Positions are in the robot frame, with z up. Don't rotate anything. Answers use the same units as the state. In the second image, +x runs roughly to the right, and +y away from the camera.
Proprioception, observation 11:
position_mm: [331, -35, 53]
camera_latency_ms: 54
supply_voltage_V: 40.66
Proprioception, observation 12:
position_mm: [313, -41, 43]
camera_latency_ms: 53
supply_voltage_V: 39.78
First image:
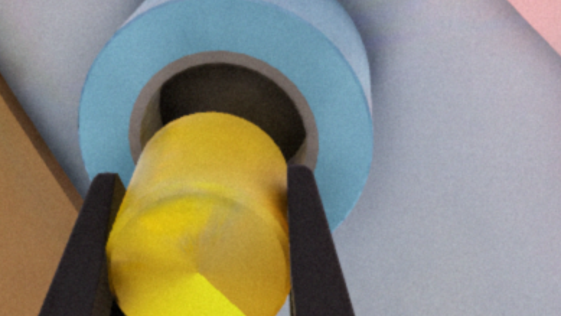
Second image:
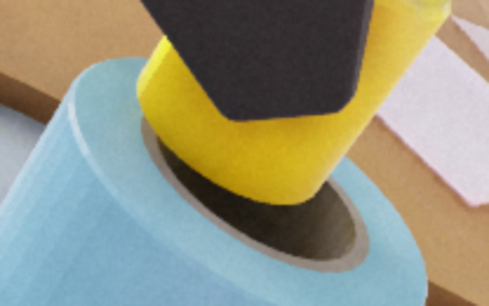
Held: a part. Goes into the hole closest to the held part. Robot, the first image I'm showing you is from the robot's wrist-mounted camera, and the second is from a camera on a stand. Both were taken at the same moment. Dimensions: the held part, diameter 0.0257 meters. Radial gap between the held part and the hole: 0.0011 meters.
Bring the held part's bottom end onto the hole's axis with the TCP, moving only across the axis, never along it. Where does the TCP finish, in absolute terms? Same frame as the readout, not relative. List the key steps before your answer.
Now at [313, -41, 43]
Move by [6, -3, 0]
x: 313 + 6 = 319
y: -41 - 3 = -44
z: 43 + 0 = 43
=> [319, -44, 43]
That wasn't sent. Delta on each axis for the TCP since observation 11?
[-18, -6, -10]
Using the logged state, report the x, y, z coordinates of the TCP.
[313, -41, 43]
